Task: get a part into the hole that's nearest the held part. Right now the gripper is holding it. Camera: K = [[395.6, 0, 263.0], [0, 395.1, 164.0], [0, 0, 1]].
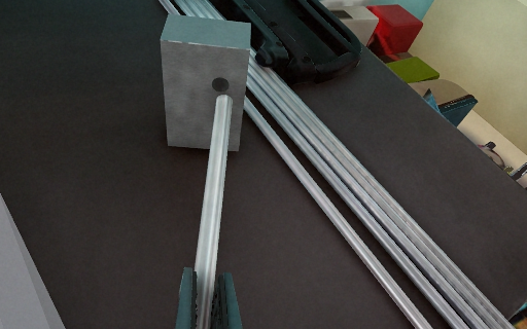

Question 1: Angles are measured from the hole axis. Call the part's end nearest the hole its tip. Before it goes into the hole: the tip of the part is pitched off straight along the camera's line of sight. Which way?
Toward the lens
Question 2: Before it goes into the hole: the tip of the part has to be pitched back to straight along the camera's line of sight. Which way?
Away from the lens
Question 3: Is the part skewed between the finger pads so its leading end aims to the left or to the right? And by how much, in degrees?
0.0°
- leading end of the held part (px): (224, 100)
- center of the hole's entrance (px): (220, 84)
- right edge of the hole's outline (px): (229, 85)
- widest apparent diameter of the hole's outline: 18 px
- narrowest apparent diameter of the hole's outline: 14 px
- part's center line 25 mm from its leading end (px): (221, 126)
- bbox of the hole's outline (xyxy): [211, 77, 229, 92]
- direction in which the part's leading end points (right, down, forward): [0.03, -0.82, 0.57]
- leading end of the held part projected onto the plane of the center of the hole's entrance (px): (225, 86)
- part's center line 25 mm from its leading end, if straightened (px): (222, 123)
